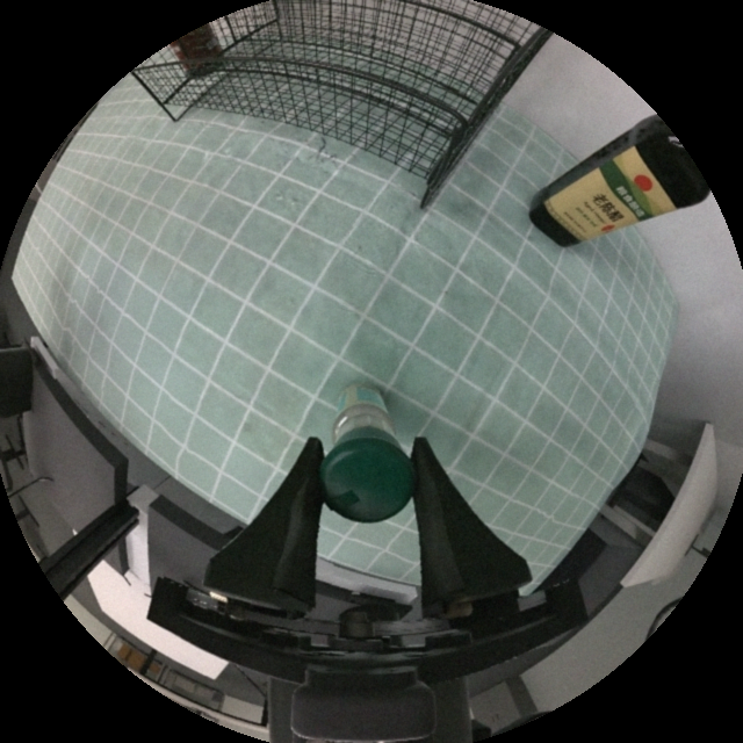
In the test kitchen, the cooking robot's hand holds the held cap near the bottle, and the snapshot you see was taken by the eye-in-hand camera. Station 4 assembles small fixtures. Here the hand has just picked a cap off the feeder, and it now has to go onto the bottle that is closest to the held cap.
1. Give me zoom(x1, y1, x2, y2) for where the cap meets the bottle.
zoom(320, 390, 440, 510)
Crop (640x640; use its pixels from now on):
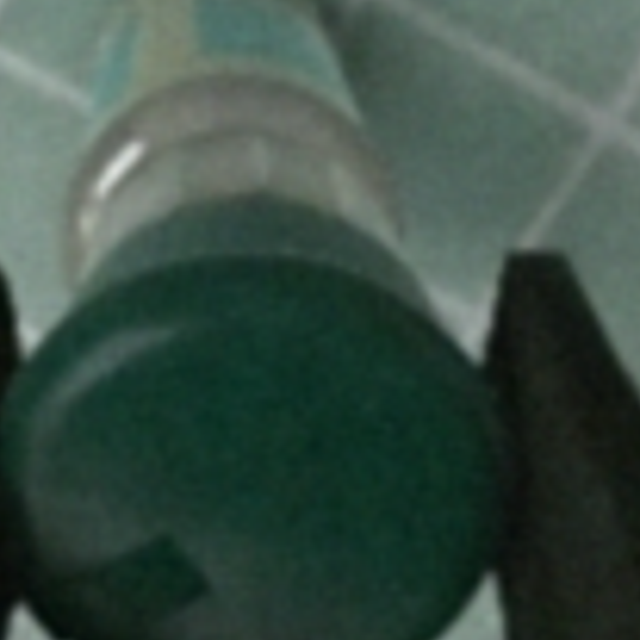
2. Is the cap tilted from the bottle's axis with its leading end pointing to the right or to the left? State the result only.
right
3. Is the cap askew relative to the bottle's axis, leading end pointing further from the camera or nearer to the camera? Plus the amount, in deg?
further, 2°
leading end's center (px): (252, 383)
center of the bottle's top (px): (247, 339)
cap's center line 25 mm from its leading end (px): (238, 535)
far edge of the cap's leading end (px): (272, 550)
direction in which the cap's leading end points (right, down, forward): [0.02, -0.09, 1.00]
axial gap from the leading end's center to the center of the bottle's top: 8.9 mm
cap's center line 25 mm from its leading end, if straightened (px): (271, 542)
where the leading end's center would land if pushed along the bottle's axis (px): (247, 340)
